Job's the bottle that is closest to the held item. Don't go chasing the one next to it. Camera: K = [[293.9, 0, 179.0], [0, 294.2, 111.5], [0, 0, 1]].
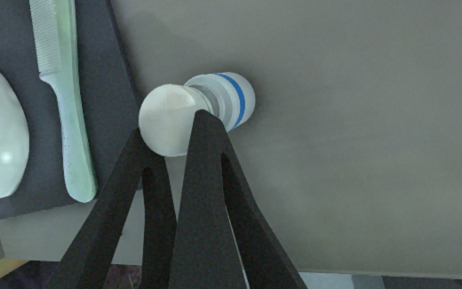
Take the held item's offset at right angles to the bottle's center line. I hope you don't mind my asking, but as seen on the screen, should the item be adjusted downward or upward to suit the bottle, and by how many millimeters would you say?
Upward, 2.6 mm
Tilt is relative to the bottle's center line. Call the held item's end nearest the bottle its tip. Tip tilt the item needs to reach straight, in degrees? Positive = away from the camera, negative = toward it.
-3°
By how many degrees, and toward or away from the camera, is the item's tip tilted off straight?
3 degrees, away from the camera.
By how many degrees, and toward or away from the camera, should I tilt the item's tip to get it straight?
3 degrees, toward the camera.
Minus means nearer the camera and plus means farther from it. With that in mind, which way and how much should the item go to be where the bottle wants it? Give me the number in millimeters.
-2.8 mm
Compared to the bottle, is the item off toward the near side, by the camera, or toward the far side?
Toward the far side, 2.8 mm.
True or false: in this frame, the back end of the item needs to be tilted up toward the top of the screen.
False
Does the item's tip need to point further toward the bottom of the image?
No
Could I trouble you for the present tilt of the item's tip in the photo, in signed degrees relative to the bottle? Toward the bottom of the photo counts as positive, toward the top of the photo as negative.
+9°
